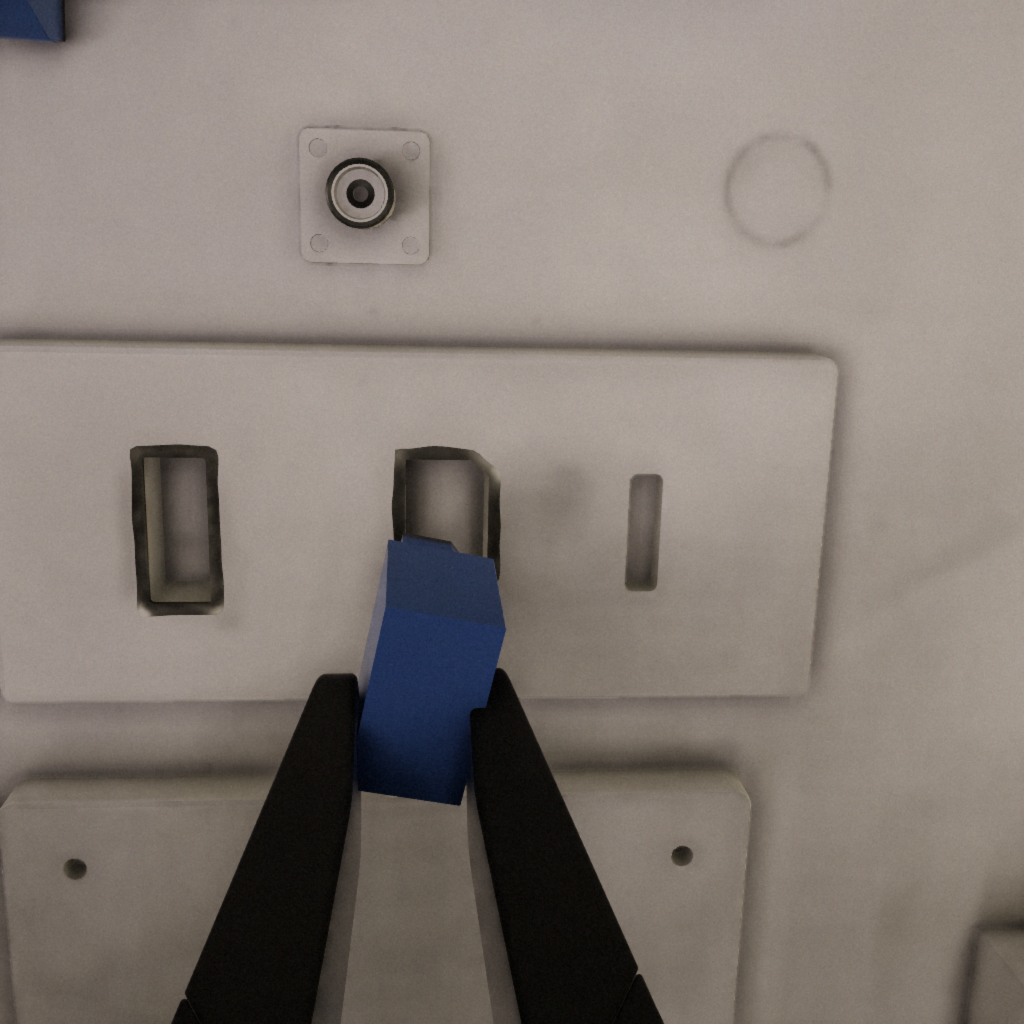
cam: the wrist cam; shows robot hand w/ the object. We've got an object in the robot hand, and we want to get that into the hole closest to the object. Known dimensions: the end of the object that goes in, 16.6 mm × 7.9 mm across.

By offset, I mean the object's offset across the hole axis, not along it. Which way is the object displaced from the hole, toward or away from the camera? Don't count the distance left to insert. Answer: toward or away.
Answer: away
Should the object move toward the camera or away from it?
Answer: toward
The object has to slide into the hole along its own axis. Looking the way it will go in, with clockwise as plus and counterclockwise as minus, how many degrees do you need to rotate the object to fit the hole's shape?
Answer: -11°
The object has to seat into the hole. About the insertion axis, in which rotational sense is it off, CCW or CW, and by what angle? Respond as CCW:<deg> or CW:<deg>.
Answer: CW:11
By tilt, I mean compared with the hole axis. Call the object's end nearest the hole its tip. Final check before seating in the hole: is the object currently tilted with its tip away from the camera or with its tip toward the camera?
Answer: It is tilted with its tip 7° toward the camera.
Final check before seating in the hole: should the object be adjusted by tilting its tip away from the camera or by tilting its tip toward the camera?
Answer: It should be adjusted by tilting its tip 7° away from the camera.
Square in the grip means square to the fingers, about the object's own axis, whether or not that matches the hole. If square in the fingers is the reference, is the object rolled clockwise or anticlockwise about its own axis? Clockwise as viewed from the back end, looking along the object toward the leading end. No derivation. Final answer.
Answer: clockwise
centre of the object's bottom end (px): [421, 600]
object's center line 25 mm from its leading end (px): [424, 704]
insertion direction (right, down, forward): [-0.08, -0.24, 0.97]
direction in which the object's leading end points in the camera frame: [-0.09, -0.35, 0.93]
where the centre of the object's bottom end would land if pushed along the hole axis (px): [420, 553]
